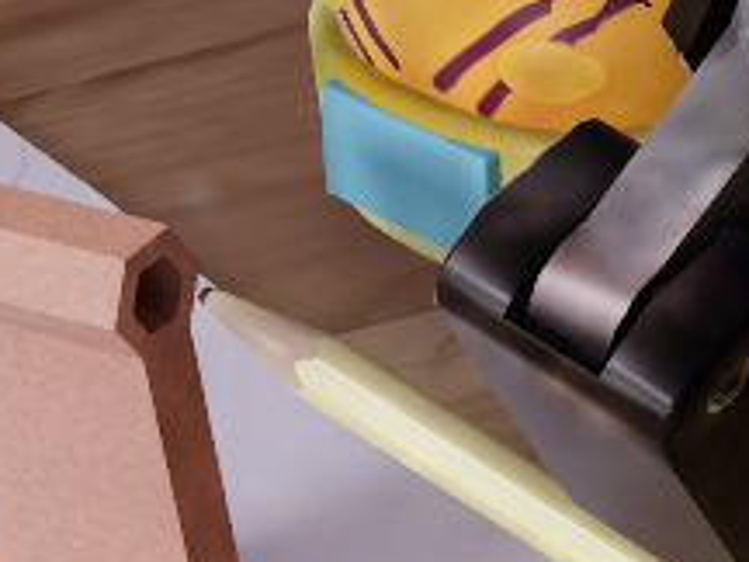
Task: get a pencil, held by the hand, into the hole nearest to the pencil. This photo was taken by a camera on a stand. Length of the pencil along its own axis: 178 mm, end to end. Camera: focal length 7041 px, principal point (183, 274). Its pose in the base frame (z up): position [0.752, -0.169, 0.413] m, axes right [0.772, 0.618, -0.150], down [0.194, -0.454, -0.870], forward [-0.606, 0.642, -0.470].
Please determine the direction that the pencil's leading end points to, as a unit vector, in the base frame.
[-0.95, 0.04, 0.32]
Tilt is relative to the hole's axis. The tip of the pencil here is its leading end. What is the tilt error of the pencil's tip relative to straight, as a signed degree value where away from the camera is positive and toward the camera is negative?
-10°
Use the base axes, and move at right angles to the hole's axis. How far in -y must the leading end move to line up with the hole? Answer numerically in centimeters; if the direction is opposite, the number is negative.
-0.35
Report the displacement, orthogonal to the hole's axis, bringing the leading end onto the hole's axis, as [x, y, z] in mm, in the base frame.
[0.0, 3.5, -4.4]
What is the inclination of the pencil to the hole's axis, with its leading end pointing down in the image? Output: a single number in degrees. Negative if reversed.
-16
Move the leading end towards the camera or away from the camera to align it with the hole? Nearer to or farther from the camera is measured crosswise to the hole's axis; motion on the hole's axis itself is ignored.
away
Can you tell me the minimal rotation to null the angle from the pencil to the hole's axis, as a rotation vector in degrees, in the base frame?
[0, -19, 2]
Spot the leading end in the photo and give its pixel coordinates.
(200, 291)
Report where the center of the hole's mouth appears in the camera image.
(157, 295)
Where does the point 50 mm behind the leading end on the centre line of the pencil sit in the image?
(571, 527)
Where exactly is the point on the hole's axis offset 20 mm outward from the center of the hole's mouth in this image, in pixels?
(304, 332)
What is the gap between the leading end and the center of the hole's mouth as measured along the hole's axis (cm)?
0.95 cm
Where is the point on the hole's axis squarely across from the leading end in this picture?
(227, 312)
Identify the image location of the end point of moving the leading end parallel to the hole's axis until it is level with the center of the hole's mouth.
(130, 274)
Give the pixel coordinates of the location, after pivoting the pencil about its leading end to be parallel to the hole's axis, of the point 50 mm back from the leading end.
(583, 388)
